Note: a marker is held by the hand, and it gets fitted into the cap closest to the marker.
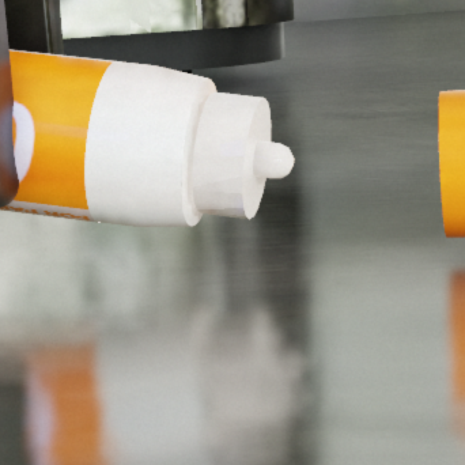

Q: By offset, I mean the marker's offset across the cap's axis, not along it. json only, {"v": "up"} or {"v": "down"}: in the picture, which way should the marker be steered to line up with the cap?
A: {"v": "down"}

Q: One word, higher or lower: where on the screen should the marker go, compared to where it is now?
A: lower

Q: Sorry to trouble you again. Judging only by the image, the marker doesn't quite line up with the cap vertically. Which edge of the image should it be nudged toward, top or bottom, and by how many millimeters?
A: Bottom, 0.7 mm

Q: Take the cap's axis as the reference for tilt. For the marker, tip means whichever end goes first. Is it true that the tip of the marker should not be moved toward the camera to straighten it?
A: Yes

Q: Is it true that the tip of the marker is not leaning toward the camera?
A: No

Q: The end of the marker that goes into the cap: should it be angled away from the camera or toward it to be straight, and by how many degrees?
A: Away from the camera, 4°

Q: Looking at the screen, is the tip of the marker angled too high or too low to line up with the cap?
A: Too low
